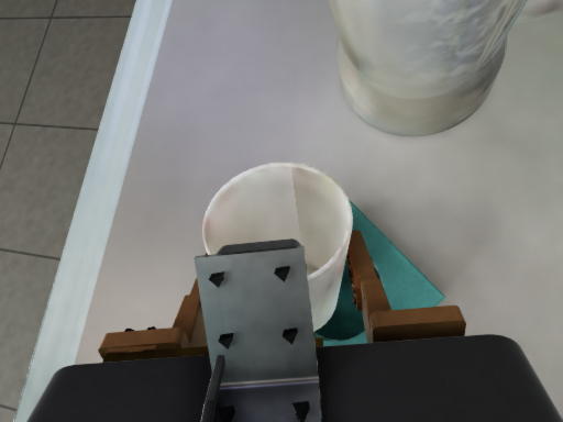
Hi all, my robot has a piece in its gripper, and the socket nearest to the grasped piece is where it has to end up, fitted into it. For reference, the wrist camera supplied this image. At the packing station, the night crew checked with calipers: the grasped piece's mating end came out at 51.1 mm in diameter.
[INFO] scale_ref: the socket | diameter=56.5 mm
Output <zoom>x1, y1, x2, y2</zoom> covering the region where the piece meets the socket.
<zoom>170, 122, 470, 422</zoom>
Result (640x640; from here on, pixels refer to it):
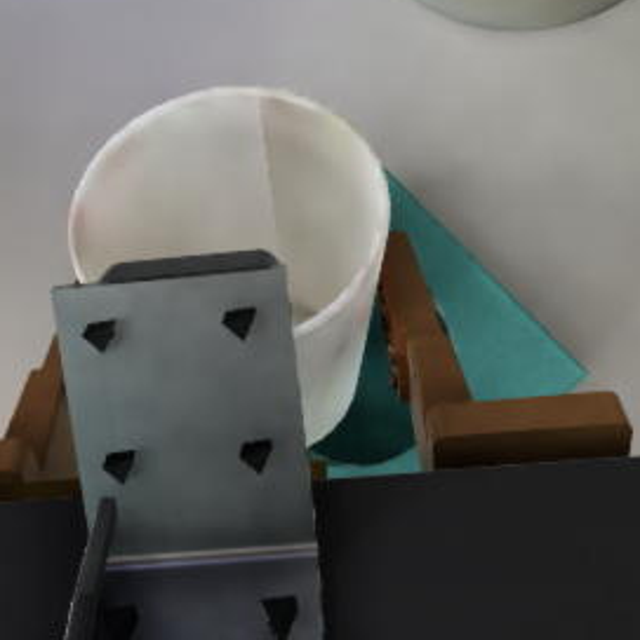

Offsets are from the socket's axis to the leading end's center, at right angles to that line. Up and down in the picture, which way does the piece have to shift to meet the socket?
Up

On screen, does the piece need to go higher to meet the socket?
Yes

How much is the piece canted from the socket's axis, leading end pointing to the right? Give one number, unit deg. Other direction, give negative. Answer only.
-4

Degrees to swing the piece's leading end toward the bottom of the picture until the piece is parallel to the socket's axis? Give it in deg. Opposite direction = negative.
-20

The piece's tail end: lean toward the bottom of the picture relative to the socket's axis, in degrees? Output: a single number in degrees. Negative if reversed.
-20

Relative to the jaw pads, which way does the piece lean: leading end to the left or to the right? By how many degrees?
0°
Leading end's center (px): [270, 372]
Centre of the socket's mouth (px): [345, 355]
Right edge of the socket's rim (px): [456, 353]
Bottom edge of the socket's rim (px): [348, 468]
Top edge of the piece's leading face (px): [273, 296]
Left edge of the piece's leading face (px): [185, 371]
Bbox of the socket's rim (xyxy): [240, 250, 455, 467]
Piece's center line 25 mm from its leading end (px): [258, 328]
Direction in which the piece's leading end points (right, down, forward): [0.14, 0.57, 0.81]
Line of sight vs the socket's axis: 8°

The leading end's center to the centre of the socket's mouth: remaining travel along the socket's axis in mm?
Can't tell exactly from nearly end-on: probably 0 to 15 mm. A look from the side would settle it.
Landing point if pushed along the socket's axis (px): [277, 375]
